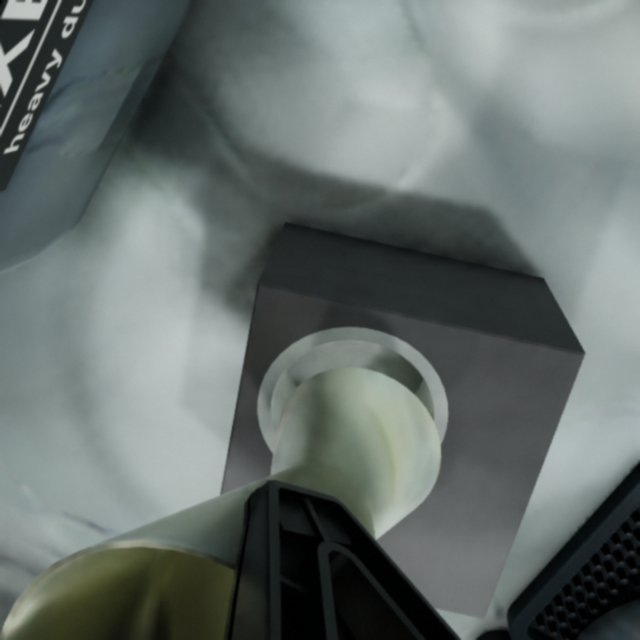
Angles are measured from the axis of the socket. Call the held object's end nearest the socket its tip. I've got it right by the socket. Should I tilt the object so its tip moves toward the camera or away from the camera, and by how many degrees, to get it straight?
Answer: Tip toward the camera, 7°
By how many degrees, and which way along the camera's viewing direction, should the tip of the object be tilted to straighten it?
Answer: 7° toward the camera
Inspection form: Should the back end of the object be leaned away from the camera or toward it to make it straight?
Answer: The back end should be leaned 7° away from the camera.
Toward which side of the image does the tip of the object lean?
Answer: Right
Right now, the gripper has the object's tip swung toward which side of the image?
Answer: Right
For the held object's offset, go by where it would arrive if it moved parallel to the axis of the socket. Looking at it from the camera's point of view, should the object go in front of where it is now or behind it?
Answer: behind
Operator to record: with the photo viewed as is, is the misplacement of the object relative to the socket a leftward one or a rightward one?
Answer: Rightward
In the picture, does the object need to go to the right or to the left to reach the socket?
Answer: It needs to go to the left.
